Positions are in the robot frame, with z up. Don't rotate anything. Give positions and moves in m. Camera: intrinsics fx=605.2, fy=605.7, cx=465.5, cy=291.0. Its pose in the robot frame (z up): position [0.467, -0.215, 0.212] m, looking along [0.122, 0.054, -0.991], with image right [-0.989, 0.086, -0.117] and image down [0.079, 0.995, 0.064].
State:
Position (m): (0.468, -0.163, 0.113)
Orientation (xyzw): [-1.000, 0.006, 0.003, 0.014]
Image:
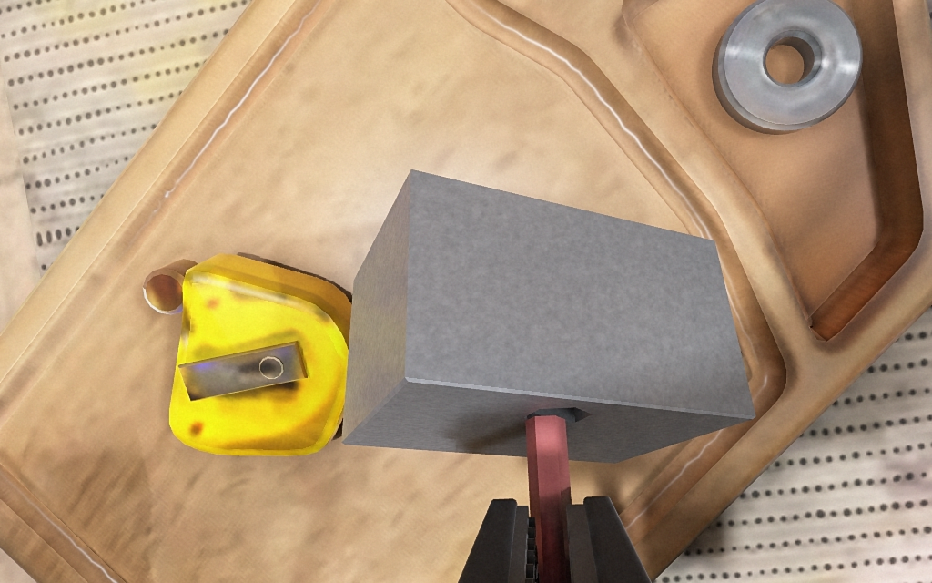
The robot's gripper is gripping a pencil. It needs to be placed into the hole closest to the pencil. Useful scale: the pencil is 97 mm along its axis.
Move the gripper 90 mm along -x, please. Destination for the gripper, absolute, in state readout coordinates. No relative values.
(0.378, -0.163, 0.113)
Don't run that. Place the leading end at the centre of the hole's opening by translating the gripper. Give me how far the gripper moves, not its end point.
(-0.002, -0.001, 0.002)
